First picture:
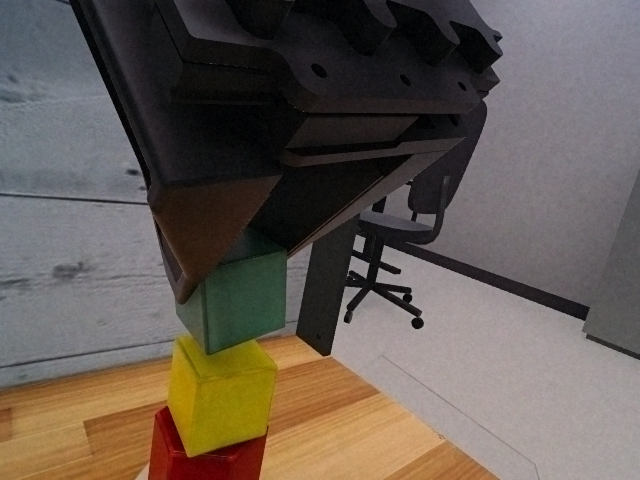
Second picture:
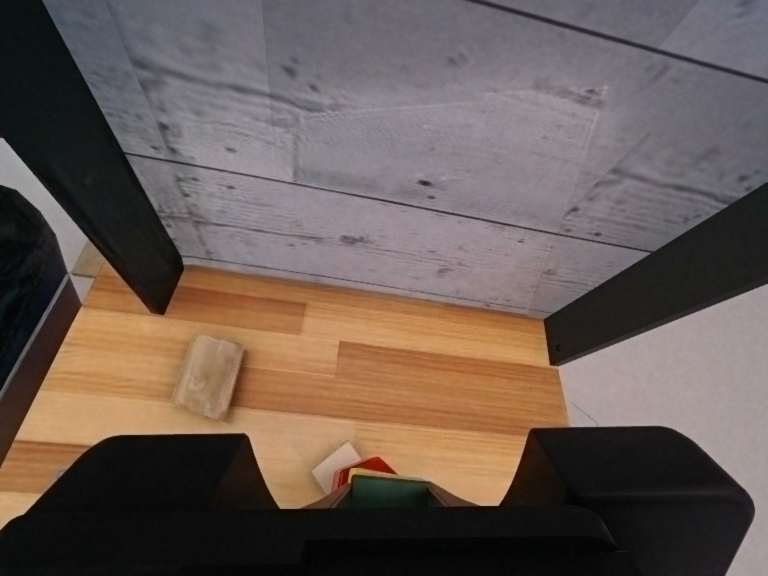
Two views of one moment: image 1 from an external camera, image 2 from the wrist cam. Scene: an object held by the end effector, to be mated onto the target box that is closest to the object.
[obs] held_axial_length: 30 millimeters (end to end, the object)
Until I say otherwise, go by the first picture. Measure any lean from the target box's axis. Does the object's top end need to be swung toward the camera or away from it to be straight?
The top end needs to be swung away from the camera.
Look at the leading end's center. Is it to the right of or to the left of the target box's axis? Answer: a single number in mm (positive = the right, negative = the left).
-0.1
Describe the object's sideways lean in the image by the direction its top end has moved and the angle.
Left, 9°
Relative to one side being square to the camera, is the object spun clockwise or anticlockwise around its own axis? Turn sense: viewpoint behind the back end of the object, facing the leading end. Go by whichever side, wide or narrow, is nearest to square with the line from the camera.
anticlockwise
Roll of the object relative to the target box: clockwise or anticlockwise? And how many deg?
anticlockwise, 5°
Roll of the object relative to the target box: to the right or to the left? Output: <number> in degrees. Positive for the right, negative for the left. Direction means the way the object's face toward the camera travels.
5
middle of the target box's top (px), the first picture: [226, 350]
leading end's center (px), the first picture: [230, 321]
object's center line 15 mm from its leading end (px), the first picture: [228, 283]
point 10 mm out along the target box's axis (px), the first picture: [230, 324]
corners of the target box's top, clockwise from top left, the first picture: [175, 335], [247, 327], [279, 365], [198, 380]
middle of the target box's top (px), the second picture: [382, 509]
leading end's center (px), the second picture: [387, 512]
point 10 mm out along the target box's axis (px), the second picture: [387, 511]
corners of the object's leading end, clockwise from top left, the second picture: [357, 471], [423, 477], [420, 557], [348, 549]
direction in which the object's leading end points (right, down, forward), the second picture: [0.00, 0.42, 0.91]
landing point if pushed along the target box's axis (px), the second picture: [382, 509]
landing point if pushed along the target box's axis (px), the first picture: [226, 350]
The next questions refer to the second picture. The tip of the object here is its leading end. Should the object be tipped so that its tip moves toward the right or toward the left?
Its tip should move toward the left.
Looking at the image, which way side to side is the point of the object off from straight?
Right
